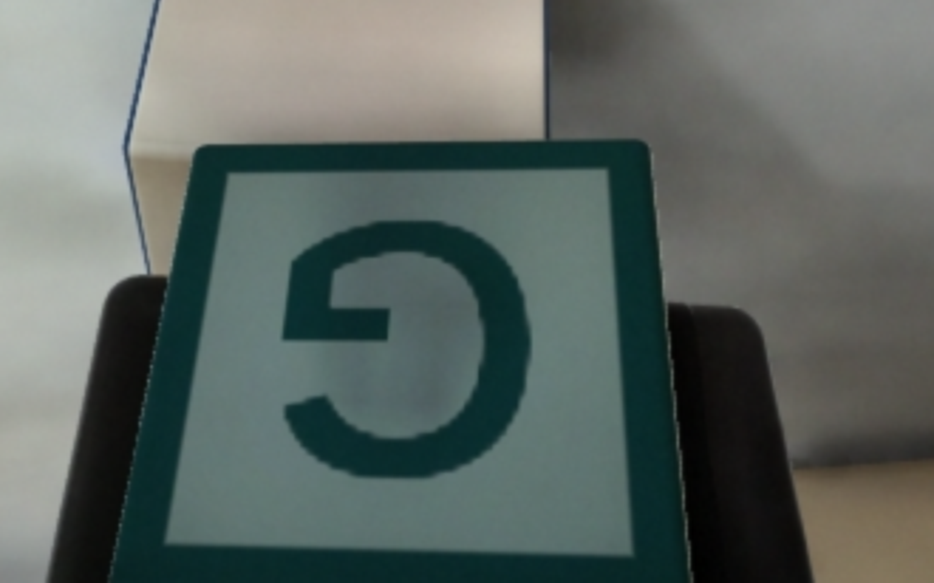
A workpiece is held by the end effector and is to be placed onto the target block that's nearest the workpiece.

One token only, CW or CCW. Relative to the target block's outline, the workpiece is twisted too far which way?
CCW
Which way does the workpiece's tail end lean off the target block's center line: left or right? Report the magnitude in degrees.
0.2 degrees right
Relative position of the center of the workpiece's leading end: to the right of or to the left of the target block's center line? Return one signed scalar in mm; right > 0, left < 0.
7.6
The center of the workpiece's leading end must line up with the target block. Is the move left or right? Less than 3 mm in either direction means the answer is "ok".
left
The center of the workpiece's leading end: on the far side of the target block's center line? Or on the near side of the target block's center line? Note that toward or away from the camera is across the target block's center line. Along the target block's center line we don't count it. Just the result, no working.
near side
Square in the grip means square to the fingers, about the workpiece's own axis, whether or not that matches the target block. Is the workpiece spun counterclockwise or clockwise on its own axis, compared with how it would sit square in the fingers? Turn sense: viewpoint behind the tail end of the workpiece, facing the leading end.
counterclockwise
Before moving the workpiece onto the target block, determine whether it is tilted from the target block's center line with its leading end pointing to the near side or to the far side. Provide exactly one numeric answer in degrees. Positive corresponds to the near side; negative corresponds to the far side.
-5.0
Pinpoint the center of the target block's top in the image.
(331, 270)
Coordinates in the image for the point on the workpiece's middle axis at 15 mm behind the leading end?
(425, 458)
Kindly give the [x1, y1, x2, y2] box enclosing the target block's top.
[116, 148, 555, 368]
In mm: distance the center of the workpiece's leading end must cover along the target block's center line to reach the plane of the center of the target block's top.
1.8 mm
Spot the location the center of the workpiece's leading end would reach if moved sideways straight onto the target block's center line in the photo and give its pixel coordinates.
(329, 291)
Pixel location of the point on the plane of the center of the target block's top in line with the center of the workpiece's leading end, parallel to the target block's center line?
(434, 241)
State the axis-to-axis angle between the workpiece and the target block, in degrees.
5.0
